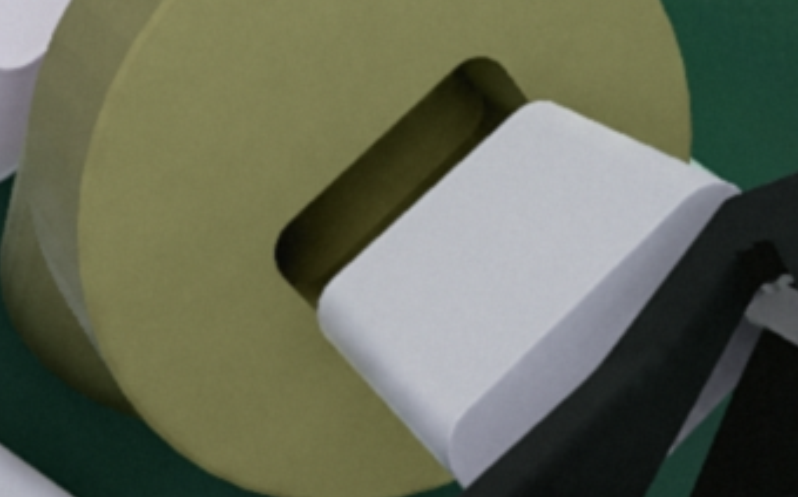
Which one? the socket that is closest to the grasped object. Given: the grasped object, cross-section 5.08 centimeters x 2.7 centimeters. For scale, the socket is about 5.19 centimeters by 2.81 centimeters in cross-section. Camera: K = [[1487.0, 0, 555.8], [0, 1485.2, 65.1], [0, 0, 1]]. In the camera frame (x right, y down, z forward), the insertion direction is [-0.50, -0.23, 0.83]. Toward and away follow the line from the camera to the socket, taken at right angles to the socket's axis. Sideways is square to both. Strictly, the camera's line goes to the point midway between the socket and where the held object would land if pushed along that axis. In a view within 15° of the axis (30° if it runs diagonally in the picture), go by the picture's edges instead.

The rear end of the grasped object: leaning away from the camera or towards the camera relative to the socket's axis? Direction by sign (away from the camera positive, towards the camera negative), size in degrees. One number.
-5.1
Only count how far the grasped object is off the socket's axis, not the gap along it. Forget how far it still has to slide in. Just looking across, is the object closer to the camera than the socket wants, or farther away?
closer
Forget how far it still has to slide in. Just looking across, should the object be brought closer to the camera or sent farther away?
farther away
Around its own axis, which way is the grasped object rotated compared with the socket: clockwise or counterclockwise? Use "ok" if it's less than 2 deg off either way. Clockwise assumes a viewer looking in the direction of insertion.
ok
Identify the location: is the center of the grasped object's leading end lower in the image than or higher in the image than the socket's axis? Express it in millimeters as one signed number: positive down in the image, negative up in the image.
+2
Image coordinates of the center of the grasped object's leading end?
(474, 252)
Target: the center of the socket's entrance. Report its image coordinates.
(419, 198)
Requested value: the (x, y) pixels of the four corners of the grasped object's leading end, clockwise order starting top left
(299, 308), (545, 83), (633, 202), (404, 422)
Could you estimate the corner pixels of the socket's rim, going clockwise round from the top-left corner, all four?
(258, 250), (484, 40), (565, 150), (355, 354)
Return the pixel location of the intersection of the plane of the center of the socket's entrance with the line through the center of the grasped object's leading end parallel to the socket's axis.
(401, 198)
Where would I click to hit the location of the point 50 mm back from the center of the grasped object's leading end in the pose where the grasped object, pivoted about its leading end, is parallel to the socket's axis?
(652, 385)
